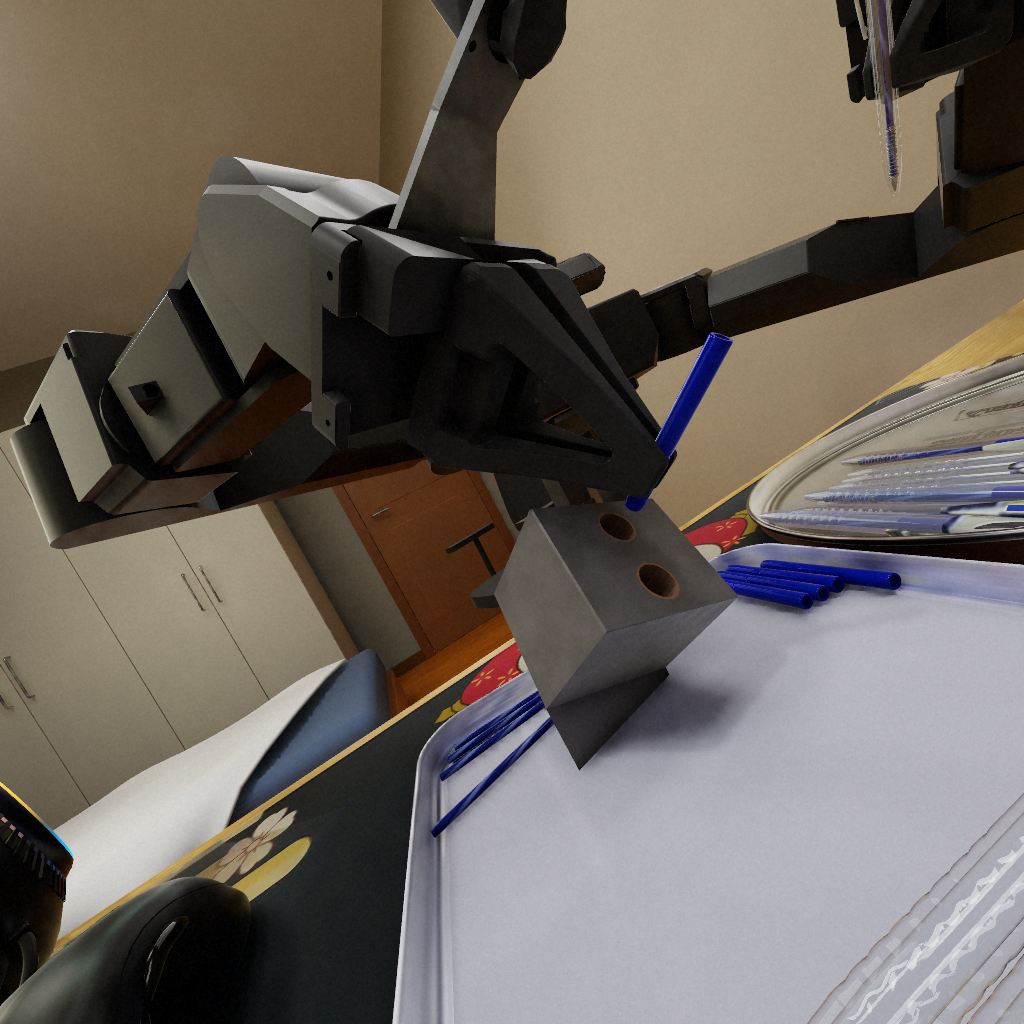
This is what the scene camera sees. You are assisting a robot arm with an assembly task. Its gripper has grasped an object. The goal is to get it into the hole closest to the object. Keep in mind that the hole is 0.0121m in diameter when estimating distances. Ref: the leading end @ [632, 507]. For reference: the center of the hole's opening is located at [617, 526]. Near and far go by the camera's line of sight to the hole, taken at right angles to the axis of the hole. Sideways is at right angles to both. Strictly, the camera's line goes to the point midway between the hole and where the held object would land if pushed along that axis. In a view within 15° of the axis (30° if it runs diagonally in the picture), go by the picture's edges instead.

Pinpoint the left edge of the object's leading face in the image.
[623, 503]
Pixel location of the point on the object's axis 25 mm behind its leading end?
[666, 442]
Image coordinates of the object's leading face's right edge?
[640, 511]
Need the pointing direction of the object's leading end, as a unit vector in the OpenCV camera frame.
[-0.23, 0.76, 0.61]
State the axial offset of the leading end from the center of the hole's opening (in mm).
7 mm
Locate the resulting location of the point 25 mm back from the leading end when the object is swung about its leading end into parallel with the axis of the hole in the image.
[671, 445]
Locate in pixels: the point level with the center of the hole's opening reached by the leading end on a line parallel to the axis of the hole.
[623, 521]
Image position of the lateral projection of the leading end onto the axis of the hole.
[625, 512]
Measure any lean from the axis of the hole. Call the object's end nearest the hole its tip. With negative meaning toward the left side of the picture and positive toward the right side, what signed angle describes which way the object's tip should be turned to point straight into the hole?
-4°
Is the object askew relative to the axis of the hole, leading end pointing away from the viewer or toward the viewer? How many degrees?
Toward, 1 degree
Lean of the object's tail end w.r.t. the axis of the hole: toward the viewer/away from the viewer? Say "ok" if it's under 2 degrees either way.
ok
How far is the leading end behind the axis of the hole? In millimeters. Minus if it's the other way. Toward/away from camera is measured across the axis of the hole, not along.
+4
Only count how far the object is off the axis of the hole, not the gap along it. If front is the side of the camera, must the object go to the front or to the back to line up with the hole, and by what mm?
To the front, 4 mm.
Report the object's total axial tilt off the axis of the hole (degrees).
4 degrees
